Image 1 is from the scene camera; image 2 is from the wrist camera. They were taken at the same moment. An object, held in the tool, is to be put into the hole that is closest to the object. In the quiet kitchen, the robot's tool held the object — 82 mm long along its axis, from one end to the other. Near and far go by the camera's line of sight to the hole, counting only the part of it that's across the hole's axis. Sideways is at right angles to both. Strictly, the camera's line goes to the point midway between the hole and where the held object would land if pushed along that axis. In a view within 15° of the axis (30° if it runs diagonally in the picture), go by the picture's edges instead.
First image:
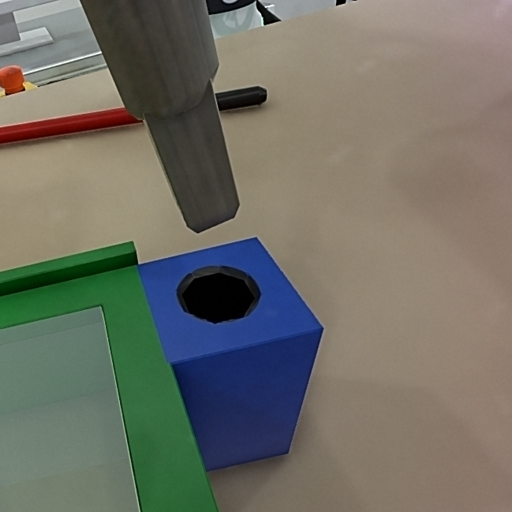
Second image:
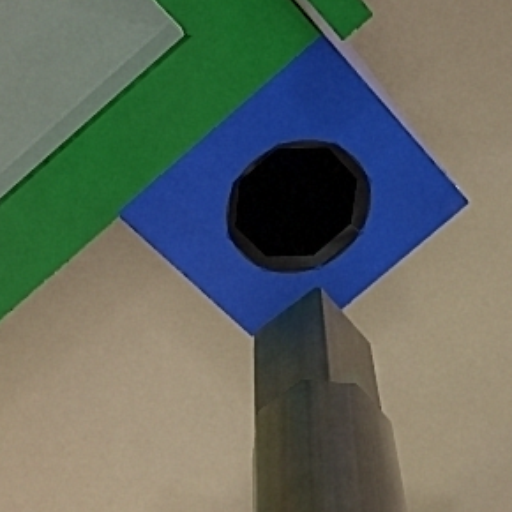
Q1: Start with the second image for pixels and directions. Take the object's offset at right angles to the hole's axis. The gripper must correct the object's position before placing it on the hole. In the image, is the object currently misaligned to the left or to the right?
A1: To the left
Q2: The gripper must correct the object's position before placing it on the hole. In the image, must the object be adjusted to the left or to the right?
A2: To the right
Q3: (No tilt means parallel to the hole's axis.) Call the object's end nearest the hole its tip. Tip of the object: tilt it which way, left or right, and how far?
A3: 9° to the left
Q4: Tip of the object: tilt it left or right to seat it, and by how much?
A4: Left by 9°
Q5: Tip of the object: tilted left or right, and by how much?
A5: Right by 9°
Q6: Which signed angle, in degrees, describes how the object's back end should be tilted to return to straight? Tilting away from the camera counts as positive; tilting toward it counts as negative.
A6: +13°
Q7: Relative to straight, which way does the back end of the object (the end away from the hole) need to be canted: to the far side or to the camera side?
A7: Far side
